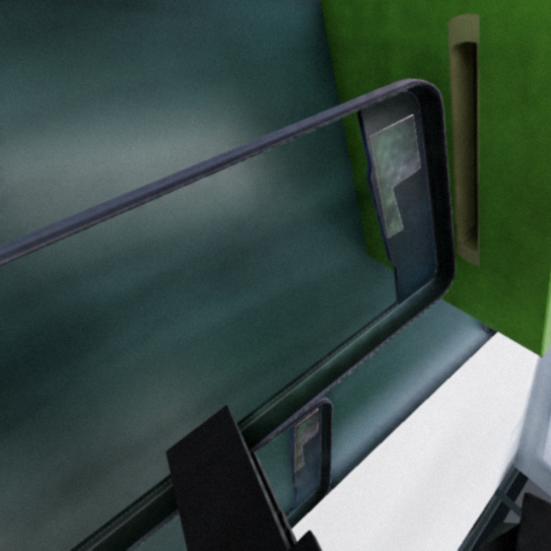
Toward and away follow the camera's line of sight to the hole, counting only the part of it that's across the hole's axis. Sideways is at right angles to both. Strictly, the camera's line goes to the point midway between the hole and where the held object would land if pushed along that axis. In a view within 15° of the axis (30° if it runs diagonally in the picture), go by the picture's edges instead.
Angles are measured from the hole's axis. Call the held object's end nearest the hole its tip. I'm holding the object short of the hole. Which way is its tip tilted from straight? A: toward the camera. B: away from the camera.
A
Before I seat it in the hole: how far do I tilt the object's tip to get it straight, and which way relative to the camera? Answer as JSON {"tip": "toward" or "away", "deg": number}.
{"tip": "away", "deg": 9}
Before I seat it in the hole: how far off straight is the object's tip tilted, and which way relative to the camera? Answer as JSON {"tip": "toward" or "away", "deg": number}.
{"tip": "toward", "deg": 9}
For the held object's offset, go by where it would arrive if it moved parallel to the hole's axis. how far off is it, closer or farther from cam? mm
closer, 2 mm
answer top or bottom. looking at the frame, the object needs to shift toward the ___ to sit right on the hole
top
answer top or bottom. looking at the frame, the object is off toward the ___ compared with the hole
bottom
